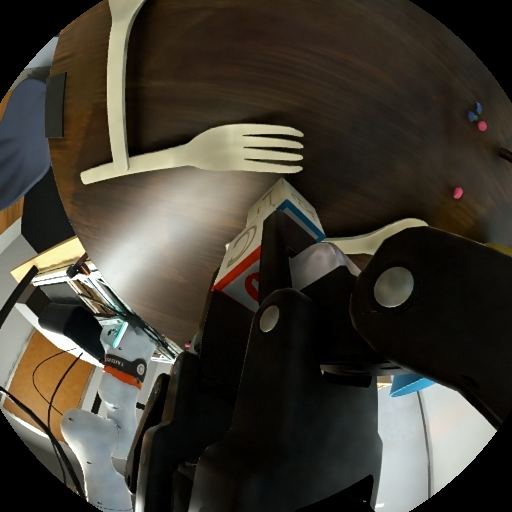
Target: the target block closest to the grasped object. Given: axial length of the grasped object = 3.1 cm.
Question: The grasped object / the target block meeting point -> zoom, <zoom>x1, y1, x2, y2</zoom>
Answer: <zoom>200, 130, 380, 310</zoom>
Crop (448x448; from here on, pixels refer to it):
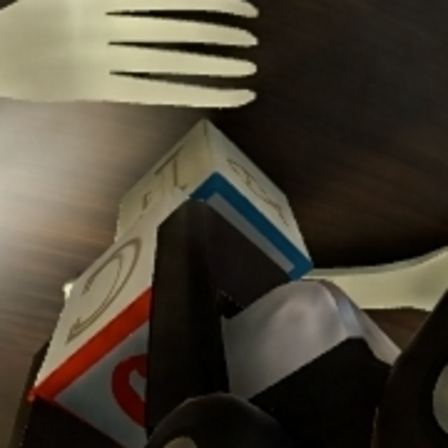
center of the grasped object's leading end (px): (179, 287)
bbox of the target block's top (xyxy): [106, 171, 319, 348]
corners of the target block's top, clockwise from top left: (106, 274), (216, 171), (319, 268), (209, 348)
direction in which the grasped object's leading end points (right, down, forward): [0.13, -0.59, 0.80]
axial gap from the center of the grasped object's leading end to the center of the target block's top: 3 mm
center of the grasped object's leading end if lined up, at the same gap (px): (214, 281)
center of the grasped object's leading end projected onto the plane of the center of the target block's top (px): (180, 276)

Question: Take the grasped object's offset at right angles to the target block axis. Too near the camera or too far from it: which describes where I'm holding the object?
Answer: Too far from it.

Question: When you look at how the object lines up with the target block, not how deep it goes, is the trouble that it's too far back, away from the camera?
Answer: Yes

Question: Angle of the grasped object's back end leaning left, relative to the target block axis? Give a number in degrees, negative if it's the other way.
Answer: 2.8

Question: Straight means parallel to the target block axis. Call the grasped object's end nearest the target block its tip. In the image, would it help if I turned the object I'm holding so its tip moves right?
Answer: No

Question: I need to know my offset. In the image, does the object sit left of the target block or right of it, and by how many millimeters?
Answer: Left of it, 6 mm
